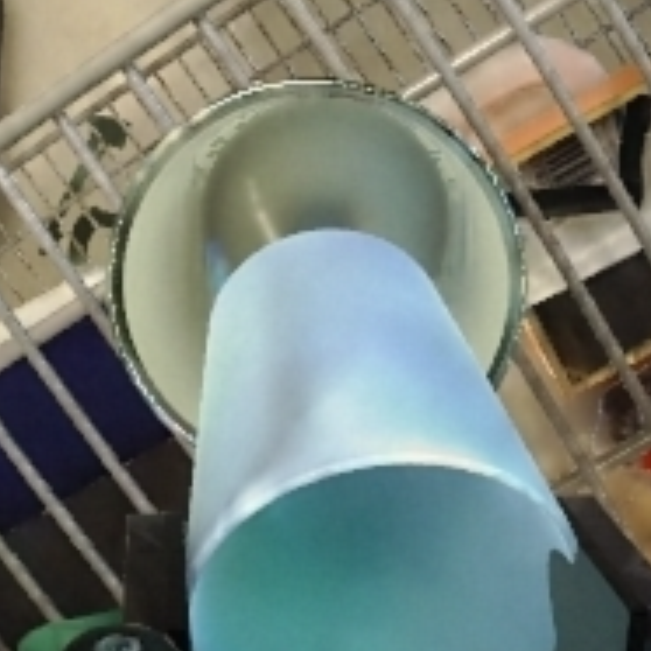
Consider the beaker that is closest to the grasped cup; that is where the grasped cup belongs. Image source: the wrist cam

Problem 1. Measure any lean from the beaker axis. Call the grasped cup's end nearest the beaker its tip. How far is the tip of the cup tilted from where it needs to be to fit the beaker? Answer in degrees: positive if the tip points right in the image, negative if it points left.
-10°
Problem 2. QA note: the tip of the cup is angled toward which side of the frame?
Left
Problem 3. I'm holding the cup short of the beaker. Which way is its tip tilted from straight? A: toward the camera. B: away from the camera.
A
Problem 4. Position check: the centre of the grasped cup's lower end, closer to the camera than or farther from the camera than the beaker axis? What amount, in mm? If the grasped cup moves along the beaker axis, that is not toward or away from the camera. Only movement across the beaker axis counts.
farther, 4.2 mm
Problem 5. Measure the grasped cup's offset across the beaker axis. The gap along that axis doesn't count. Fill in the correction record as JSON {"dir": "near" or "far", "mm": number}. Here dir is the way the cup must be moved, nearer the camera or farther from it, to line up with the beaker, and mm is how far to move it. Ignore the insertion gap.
{"dir": "near", "mm": 4.2}
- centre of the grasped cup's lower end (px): (325, 328)
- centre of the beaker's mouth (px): (314, 291)
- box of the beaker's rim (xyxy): [113, 86, 519, 480]
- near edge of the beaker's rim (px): (336, 87)
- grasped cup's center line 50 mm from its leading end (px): (367, 523)
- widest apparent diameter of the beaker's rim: 406 px
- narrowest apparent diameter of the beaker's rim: 391 px
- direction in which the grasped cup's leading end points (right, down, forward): [-0.04, -0.54, 0.84]
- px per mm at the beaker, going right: 5.7
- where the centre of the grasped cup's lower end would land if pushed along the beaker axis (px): (326, 316)
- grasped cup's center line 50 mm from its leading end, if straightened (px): (315, 436)
